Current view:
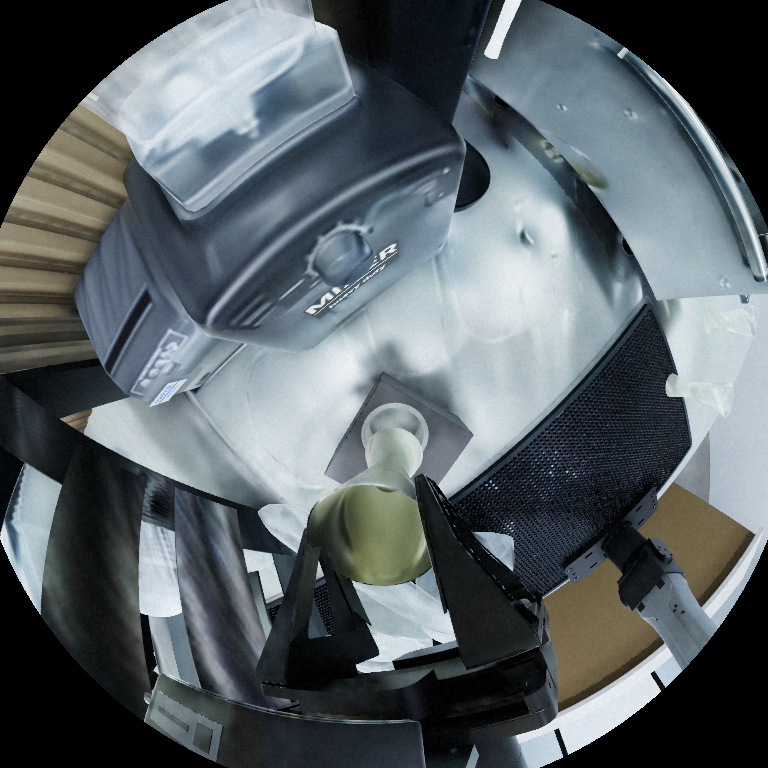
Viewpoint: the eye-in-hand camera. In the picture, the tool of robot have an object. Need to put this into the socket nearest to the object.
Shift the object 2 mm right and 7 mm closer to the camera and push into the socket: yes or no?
No. Swing the object's tail end 6° right, pivoting on its leading end. Then make that move, and guide it straight in.

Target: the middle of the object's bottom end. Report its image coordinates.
(393, 454)

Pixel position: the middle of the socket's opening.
(395, 435)

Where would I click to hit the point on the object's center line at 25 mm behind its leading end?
(390, 469)

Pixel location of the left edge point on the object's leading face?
(365, 454)

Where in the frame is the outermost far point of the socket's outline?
(396, 461)

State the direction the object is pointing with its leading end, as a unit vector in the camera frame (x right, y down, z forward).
[0.13, -0.17, 0.98]

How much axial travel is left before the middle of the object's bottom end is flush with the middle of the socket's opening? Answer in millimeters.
23 mm

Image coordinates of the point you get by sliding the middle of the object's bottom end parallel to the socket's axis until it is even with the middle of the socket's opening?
(393, 443)

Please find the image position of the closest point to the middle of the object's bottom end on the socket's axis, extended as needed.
(395, 445)
